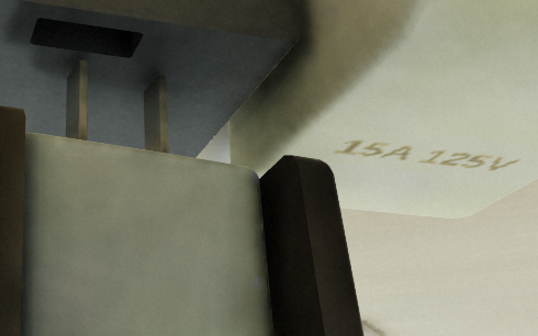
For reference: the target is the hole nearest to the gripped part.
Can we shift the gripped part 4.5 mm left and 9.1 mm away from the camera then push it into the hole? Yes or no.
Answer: No. That move goes the wrong way. Roll the gripped part 8° counterclockwise, as seen from its tail end. Move the gripped part 4.5 mm left and 9.1 mm toward the camera. Then push it straight in.
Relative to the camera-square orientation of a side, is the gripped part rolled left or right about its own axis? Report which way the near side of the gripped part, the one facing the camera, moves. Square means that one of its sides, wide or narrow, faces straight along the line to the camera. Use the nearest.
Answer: Right
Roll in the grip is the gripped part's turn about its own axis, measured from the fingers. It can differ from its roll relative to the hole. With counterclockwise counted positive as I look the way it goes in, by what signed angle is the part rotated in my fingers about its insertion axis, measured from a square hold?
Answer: -2°
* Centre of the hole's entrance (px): [86, 38]
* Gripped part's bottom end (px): [116, 76]
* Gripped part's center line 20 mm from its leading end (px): [117, 202]
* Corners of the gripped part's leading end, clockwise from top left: [80, 57], [167, 75], [150, 92], [65, 76]
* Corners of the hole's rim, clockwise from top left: [37, 17], [144, 33], [130, 58], [28, 44]
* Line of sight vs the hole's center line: 59°
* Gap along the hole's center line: 1.0 mm
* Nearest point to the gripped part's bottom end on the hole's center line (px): [86, 44]
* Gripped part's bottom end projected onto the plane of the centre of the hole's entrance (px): [116, 70]
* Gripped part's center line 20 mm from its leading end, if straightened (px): [115, 201]
